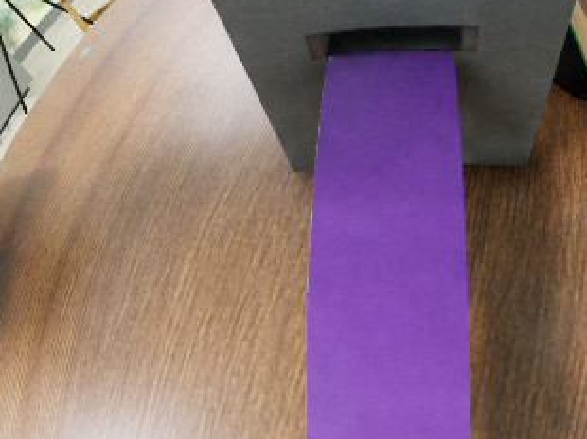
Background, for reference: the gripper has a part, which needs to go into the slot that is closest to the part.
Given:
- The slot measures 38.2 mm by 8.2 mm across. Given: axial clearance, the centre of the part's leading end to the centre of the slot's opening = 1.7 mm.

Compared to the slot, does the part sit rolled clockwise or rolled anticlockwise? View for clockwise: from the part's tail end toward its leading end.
Clockwise

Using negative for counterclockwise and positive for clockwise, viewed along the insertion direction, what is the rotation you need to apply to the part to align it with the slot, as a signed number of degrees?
-3°

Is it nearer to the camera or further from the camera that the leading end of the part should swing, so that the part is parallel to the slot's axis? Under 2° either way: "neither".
Further

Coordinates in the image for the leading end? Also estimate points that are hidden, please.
(390, 52)

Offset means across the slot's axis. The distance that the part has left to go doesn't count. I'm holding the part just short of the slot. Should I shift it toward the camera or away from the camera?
I should shift it toward the camera.

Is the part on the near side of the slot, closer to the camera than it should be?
No

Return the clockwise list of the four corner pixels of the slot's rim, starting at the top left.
(319, 35), (463, 27), (462, 49), (324, 56)

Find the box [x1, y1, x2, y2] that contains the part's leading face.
[331, 50, 450, 58]

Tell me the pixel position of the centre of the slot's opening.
(391, 39)

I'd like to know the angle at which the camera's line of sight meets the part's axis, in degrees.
42°

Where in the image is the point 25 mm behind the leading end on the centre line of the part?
(389, 115)

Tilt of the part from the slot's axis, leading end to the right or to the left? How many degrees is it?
0°

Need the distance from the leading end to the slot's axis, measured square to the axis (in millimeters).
3.6 mm

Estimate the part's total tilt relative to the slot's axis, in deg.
5°
